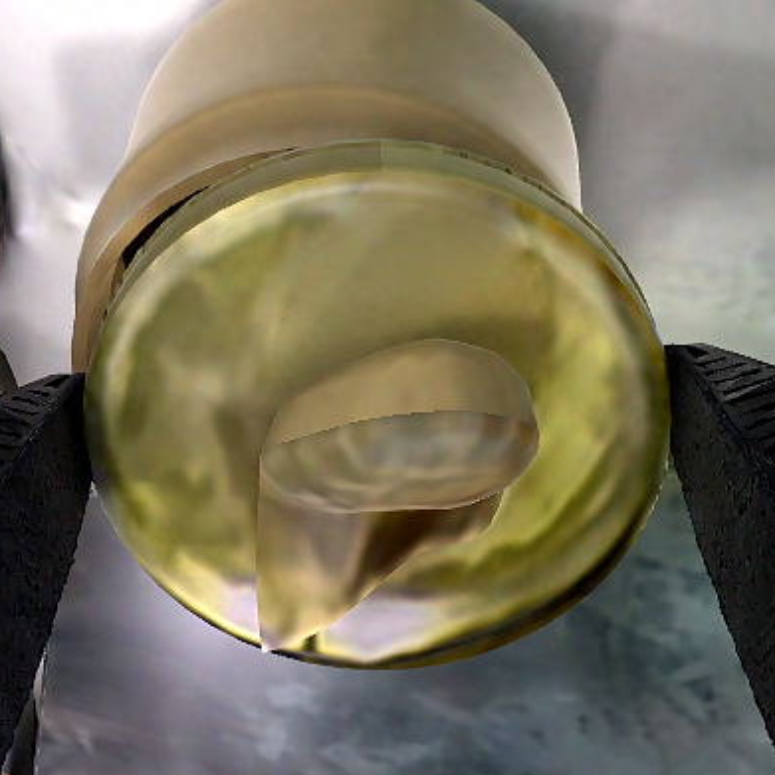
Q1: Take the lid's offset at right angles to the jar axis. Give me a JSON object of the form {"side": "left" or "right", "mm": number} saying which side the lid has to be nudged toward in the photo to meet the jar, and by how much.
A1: {"side": "left", "mm": 7.4}
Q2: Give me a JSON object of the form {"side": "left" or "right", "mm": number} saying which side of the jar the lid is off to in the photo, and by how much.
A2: {"side": "right", "mm": 7.4}
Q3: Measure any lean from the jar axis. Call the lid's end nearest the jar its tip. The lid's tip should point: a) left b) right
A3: b
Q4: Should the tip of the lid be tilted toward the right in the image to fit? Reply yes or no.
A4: yes
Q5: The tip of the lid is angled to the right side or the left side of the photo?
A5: It is angled to the left side.
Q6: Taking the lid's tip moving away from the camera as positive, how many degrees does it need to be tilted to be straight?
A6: -4.5°
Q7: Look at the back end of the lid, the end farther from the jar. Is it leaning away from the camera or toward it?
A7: Toward it
